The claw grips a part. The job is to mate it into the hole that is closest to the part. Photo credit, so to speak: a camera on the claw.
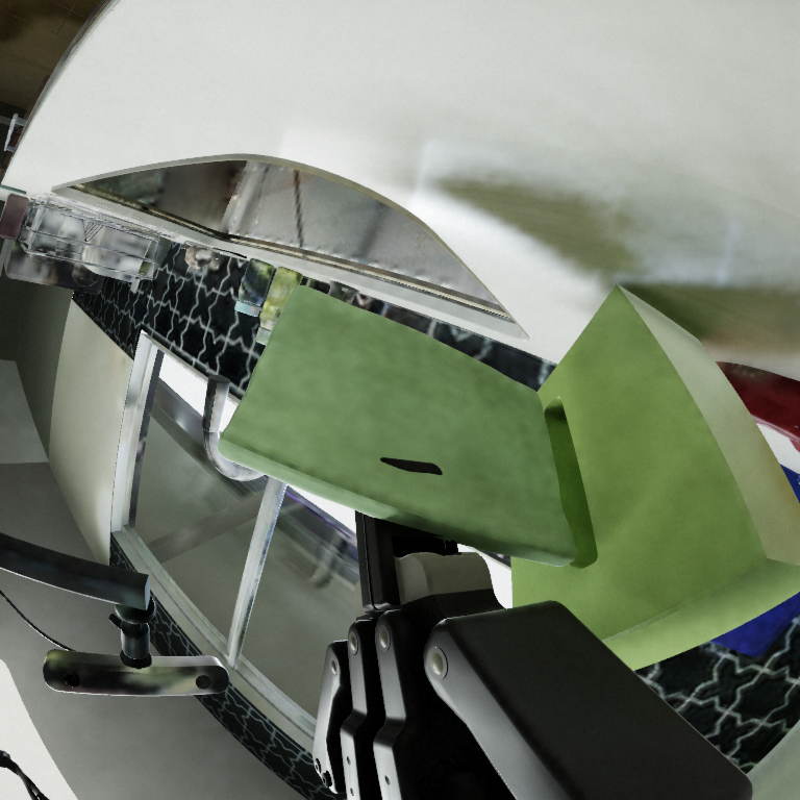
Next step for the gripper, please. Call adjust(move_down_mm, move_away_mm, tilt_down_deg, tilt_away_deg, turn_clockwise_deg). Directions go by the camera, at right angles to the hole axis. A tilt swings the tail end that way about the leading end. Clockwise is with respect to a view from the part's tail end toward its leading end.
adjust(-0.7, 0.7, 2, 6, 0)
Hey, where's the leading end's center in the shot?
(550, 472)
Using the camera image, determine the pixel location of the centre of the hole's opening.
(564, 474)
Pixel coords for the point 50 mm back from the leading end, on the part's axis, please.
(430, 424)
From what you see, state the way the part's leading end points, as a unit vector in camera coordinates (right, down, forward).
[0.89, 0.37, 0.26]
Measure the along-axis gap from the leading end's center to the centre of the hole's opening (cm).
0.67 cm
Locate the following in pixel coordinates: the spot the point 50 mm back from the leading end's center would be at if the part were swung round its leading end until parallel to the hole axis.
(423, 428)
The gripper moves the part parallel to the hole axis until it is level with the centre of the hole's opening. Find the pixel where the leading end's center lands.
(564, 477)
